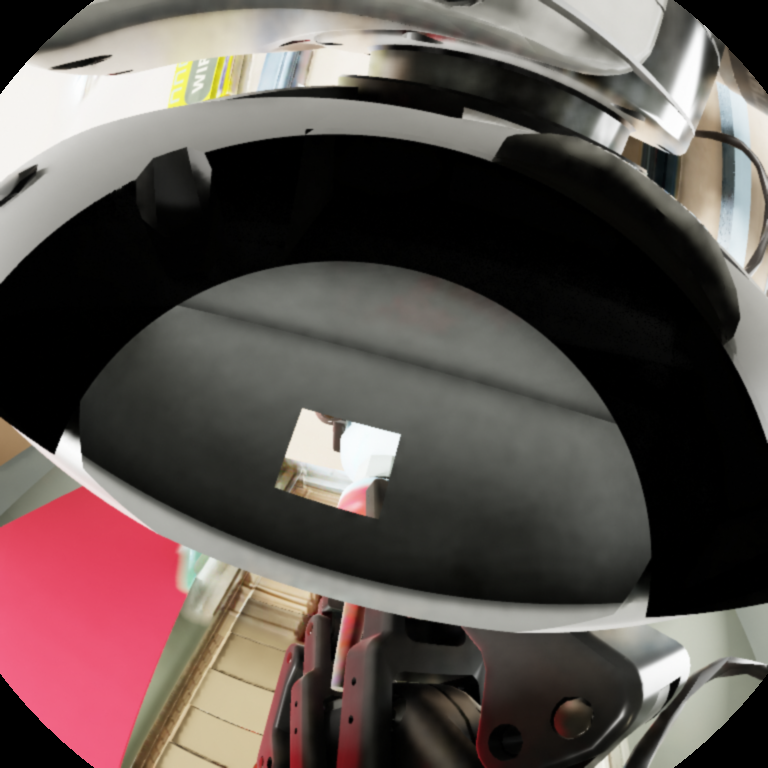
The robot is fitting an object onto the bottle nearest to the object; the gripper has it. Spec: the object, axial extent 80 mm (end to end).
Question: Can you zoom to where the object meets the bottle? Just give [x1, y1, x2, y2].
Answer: [230, 420, 500, 690]
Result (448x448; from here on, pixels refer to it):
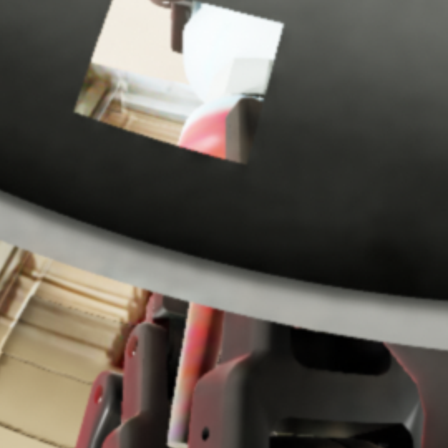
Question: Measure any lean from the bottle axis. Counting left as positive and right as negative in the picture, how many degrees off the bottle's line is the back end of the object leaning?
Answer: -2°
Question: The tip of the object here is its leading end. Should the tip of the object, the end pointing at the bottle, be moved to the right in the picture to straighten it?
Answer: Yes
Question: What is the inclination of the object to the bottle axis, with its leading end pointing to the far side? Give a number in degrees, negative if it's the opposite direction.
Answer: 7
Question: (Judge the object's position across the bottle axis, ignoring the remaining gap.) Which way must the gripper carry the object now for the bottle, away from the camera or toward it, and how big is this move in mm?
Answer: Away from the camera, 2 mm.
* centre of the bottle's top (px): [247, 126]
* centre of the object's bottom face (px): [240, 144]
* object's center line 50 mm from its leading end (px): [211, 304]
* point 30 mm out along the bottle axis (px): [228, 214]
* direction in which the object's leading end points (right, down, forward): [0.09, -0.30, 0.95]
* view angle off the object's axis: 39°
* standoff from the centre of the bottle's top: 9 mm
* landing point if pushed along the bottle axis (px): [245, 121]
